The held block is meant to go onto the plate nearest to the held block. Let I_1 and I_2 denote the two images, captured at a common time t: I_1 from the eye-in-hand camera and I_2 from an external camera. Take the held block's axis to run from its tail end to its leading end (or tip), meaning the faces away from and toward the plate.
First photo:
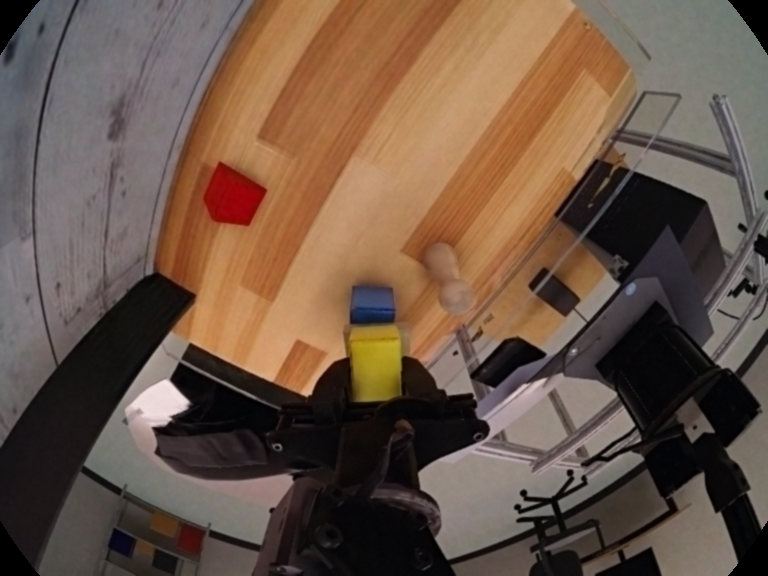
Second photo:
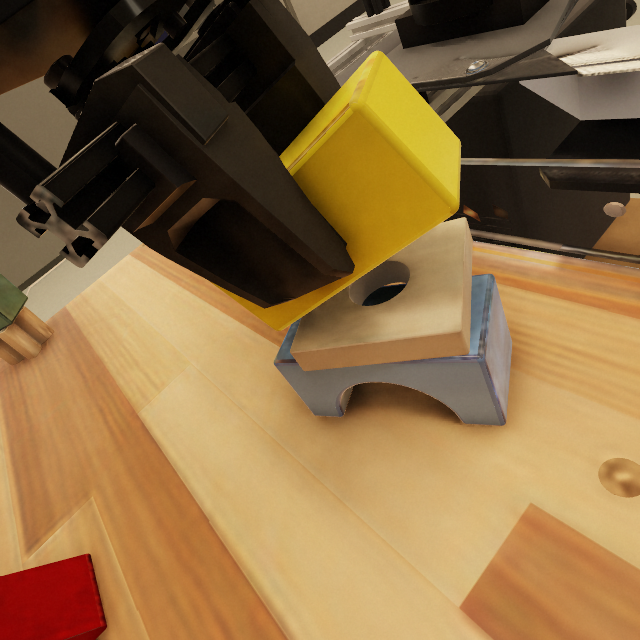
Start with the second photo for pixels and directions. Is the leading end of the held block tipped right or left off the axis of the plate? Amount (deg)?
Right, 20.9°

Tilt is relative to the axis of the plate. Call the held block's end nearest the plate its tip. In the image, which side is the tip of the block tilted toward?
Right

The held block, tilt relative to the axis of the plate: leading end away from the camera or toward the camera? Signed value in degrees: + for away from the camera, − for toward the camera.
-10.2

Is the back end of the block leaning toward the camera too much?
No

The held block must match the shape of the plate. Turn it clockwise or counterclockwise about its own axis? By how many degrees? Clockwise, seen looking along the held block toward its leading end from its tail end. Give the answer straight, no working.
Clockwise, 0.8°
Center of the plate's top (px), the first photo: x=378, y=357
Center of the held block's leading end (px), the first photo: x=377, y=370
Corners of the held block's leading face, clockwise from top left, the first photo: x=351, y=326, x=397, y=324, x=400, y=409, x=359, y=411
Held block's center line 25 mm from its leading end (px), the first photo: x=377, y=387
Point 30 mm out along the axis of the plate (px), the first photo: x=379, y=390
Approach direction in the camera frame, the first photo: [-0.03, -0.51, 0.86]
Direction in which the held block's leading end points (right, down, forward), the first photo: [-0.02, -0.13, 0.99]
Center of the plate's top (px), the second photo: x=379, y=282
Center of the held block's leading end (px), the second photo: x=362, y=248
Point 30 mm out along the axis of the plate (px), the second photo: x=334, y=188
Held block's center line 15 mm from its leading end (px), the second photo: x=319, y=209
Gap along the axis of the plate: 12.5 mm
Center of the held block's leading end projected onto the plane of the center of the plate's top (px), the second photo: x=380, y=283
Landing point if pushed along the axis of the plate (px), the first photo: x=377, y=357
